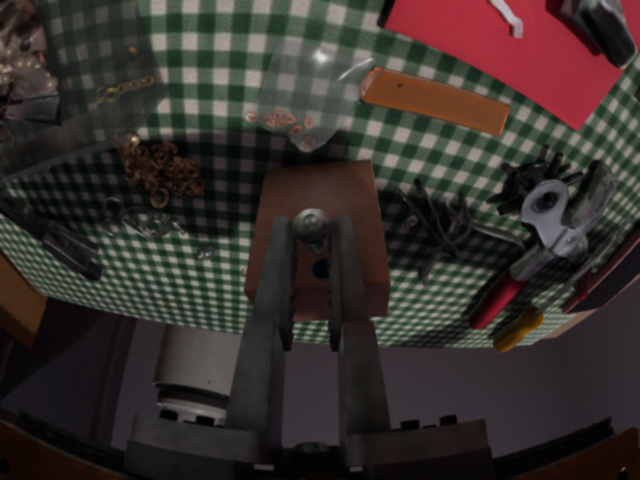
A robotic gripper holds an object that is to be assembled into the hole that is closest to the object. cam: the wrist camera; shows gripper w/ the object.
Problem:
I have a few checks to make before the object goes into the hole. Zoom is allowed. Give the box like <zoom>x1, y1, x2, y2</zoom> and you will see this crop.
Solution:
<zoom>250, 190, 370, 310</zoom>
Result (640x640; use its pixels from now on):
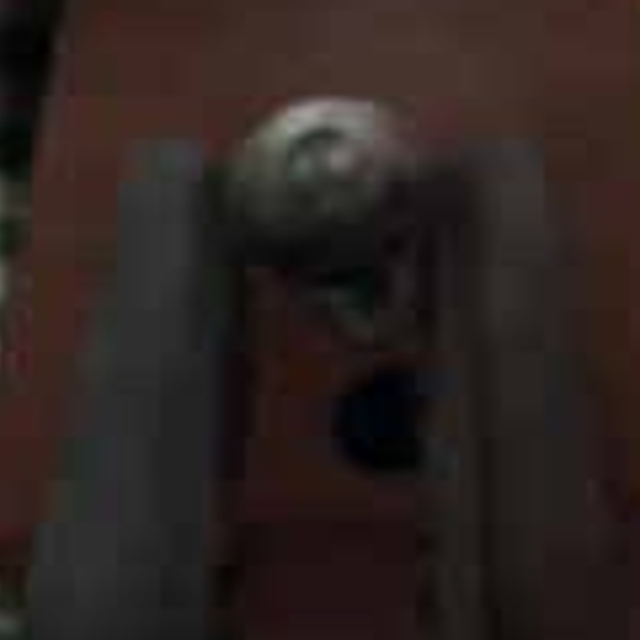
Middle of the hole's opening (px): (392, 420)
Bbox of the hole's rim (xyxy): [336, 373, 448, 469]
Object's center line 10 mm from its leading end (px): (336, 213)
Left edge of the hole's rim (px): (336, 433)
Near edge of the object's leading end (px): (369, 336)
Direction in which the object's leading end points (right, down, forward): [0.13, 0.49, 0.86]
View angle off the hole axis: 34.0 degrees
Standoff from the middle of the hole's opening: 15 mm
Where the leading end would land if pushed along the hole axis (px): (389, 422)
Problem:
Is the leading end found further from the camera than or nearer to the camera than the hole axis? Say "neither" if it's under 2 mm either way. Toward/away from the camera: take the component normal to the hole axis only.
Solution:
neither
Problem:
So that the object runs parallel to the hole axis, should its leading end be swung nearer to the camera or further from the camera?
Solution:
Nearer
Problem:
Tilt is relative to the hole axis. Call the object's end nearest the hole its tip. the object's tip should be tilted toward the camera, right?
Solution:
yes
